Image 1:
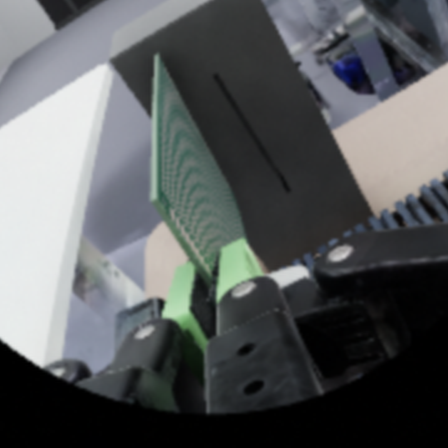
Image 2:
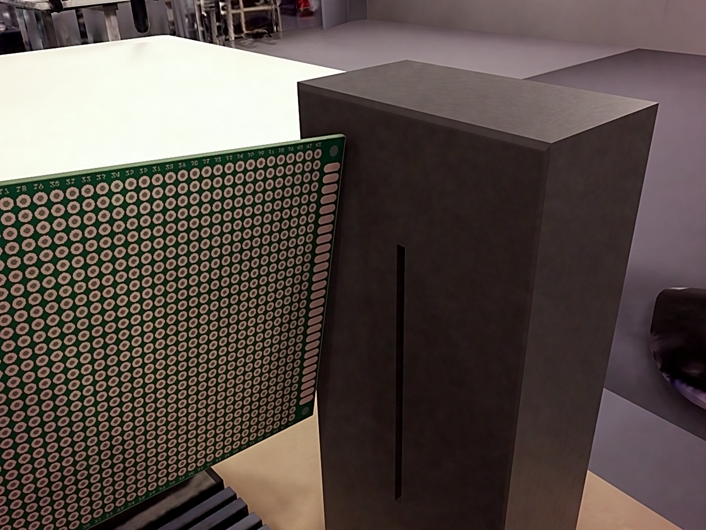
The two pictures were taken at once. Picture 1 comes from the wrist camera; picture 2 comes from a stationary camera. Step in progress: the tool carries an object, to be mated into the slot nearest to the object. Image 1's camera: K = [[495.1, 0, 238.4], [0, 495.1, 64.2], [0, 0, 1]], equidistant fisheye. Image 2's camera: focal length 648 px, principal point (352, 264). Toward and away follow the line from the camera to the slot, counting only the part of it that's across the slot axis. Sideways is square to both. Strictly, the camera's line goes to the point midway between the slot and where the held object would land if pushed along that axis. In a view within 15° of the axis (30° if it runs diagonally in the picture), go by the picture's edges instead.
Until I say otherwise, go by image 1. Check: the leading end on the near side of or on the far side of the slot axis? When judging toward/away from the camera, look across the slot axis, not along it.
Near side

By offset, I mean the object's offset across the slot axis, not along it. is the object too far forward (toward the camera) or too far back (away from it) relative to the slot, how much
too far forward, 17.5 mm
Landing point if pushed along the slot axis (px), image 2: (344, 281)
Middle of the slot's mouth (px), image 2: (399, 389)
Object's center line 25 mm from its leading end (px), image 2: (243, 317)
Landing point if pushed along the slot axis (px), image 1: (195, 123)
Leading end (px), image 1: (196, 130)
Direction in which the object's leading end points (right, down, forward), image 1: [-0.15, -0.27, 0.95]
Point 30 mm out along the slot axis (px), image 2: (305, 446)
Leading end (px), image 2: (325, 289)
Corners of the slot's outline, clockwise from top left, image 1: (212, 75), (217, 72), (291, 191), (287, 193)
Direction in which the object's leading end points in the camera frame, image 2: [0.72, -0.23, 0.65]
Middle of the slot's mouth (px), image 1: (255, 138)

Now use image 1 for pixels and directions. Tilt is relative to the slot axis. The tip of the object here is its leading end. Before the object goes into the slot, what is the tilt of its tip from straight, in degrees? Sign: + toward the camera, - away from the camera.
-7.0°
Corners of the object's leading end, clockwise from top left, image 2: (341, 134), (346, 136), (313, 415), (309, 411)
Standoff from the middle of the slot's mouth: 6.3 mm

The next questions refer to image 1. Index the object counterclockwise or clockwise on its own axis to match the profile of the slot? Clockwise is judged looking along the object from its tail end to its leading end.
Counterclockwise

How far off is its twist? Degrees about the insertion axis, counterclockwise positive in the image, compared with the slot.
-5.0

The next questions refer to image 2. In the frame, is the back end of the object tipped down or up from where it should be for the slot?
up

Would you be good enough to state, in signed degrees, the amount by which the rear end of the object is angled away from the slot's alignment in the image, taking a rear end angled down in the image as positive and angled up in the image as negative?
-3.3°
